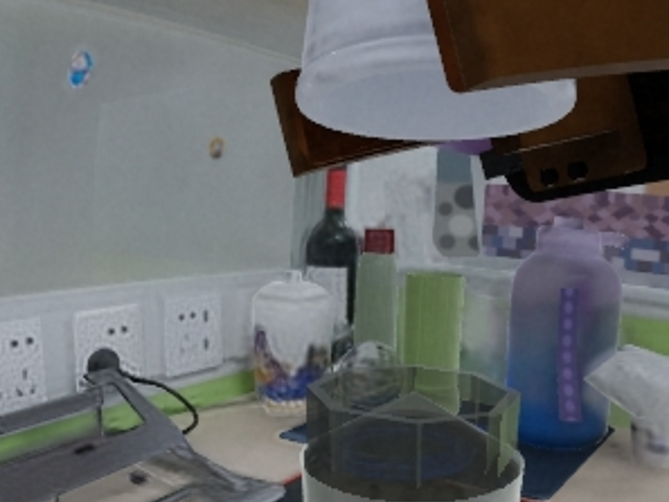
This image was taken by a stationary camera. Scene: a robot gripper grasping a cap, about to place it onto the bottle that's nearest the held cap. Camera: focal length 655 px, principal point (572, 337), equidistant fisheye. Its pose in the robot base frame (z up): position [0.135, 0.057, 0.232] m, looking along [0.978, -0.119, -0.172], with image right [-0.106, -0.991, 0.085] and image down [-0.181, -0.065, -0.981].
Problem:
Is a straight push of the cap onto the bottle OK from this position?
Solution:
No. Swing the cap's upper end 3.9 degrees to the right and 7.7 degrees toward the viewer, pivoting on its lower end. Shift the cap 1.7 mm away from the viewer. Then slide it straight on.

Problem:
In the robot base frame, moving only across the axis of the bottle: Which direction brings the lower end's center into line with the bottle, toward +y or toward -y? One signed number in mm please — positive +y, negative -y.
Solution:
0.5

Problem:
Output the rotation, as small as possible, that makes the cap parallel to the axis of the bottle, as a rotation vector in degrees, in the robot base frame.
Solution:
[5, -7, 0]

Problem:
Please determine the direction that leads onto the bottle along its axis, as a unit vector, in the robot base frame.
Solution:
[0.00, 0.00, -1.00]

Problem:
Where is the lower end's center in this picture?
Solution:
(435, 109)

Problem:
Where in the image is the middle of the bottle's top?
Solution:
(414, 388)

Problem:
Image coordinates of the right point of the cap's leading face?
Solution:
(572, 113)

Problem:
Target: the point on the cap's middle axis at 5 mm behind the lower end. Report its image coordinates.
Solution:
(436, 66)

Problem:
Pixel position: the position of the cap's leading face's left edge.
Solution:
(297, 111)

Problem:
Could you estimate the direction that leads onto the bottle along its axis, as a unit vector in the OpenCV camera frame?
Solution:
[-0.09, 0.98, 0.17]

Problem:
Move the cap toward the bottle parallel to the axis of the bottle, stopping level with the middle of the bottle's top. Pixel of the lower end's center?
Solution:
(417, 392)

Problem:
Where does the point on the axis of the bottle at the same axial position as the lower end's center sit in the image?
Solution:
(432, 111)
